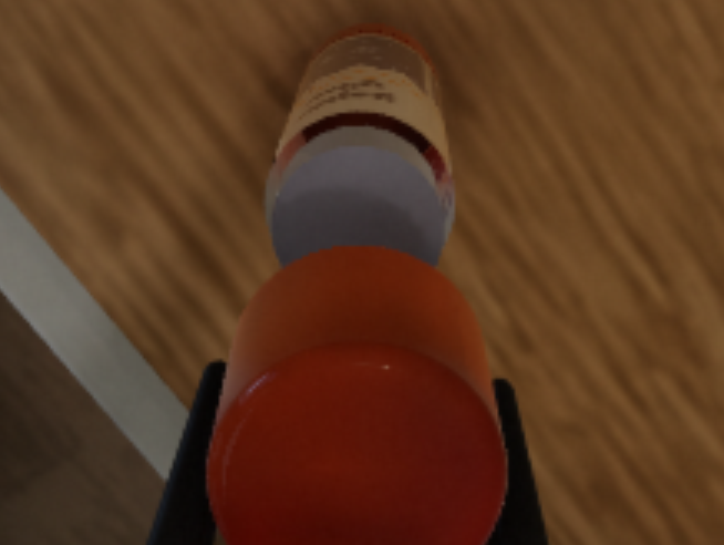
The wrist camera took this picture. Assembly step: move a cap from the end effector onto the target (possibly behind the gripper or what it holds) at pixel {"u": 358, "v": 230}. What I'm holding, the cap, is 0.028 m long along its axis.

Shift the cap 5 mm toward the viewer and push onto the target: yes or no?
Yes. It's already straight, so go ahead.
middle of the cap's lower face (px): (358, 365)
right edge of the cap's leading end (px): (485, 366)
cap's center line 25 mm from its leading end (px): (363, 476)
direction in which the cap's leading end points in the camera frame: [-0.05, -0.37, 0.93]
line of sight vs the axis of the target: 17.3°
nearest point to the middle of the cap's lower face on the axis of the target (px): (356, 321)
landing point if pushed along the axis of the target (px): (360, 267)
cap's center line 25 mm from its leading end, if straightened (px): (356, 475)
